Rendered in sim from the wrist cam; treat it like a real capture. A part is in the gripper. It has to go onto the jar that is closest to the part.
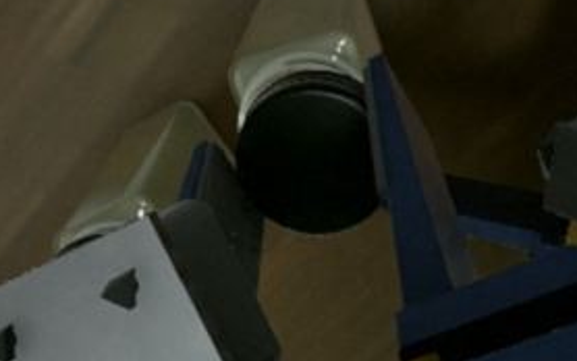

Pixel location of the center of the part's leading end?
[318, 146]

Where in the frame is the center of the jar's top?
[305, 136]

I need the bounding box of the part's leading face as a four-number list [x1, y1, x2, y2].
[241, 69, 398, 218]

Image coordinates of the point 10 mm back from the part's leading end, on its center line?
[314, 159]

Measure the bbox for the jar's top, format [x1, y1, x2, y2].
[239, 74, 372, 193]

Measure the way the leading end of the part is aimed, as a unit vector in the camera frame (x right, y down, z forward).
[0.14, -0.30, 0.94]

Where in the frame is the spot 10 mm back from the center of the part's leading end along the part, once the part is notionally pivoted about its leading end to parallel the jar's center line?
[317, 163]

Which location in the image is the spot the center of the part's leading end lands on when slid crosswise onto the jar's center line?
[304, 144]

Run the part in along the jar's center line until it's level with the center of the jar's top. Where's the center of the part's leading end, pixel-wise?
[319, 137]

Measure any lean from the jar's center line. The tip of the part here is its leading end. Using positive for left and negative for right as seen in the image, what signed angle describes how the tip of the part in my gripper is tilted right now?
-4°

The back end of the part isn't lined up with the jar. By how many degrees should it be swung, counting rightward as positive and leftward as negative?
+4°

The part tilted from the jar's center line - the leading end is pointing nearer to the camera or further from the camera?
further
